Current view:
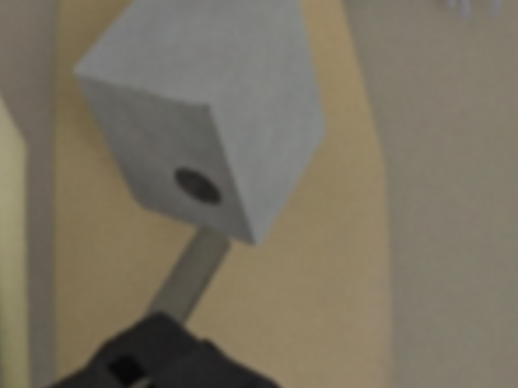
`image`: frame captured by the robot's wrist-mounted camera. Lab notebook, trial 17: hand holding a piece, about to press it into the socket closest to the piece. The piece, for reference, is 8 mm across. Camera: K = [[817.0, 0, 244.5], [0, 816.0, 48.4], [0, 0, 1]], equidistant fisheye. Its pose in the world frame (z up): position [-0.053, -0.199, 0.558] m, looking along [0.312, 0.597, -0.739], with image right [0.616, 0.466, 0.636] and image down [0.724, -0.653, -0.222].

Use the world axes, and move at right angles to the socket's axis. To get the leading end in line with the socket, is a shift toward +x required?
No
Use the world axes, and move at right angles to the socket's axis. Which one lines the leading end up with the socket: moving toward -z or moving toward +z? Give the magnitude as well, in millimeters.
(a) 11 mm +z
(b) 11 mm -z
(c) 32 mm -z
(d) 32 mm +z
b
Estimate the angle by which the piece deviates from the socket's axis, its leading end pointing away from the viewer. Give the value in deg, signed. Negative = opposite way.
5
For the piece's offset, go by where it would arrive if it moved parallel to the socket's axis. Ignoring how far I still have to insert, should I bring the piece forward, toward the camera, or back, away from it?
I should bring it back.
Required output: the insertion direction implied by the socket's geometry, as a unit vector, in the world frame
[0.00, 1.00, 0.00]
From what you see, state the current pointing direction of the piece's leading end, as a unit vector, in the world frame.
[0.03, 1.00, -0.08]
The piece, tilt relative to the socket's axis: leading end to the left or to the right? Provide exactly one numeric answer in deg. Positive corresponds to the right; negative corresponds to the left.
-1
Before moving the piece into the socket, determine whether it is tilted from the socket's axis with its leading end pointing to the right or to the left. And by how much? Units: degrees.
Left, 1°
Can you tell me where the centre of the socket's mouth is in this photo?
(197, 186)
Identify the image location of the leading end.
(214, 237)
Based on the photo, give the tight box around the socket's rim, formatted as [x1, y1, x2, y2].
[177, 170, 218, 202]
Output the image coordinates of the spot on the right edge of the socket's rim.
(217, 199)
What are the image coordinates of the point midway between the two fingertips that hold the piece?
(158, 345)
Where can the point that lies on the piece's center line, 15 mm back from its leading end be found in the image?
(180, 292)
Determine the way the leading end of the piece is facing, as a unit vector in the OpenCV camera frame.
[0.43, -0.61, 0.66]
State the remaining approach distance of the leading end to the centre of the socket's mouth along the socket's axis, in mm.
12 mm
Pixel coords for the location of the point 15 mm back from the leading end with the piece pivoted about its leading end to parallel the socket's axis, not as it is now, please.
(178, 294)
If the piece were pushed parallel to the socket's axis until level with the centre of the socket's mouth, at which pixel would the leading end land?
(240, 196)
